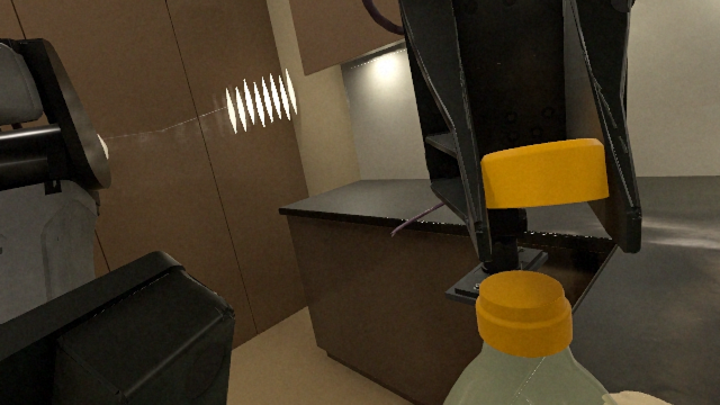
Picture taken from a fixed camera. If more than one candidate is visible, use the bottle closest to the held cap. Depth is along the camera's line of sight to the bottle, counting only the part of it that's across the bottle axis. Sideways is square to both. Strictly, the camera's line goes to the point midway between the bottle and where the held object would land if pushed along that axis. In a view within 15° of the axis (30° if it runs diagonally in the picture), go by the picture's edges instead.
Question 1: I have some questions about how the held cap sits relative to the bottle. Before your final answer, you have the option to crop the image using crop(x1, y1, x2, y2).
crop(370, 50, 720, 400)
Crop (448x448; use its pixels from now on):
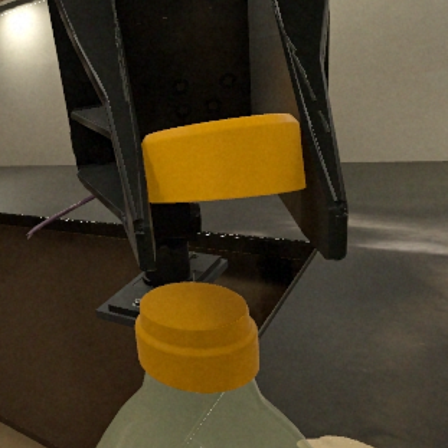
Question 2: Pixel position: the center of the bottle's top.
(191, 303)
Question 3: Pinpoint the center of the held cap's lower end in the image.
(221, 194)
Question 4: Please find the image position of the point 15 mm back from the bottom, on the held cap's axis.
(213, 130)
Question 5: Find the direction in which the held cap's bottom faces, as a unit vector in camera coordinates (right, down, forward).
[0.12, 0.99, 0.01]
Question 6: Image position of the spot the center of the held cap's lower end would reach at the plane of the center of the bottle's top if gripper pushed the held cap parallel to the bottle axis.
(230, 322)
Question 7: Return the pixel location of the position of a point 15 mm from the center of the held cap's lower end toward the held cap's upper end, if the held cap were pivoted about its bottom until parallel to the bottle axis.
(216, 131)
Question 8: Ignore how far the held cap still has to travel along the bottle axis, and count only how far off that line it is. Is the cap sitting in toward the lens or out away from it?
in
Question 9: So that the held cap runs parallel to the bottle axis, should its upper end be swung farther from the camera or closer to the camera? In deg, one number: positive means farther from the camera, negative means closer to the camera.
-13
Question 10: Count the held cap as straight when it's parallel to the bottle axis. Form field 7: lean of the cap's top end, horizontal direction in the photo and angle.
Left, 2°
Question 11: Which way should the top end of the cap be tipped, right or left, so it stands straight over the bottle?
It should be tipped right.
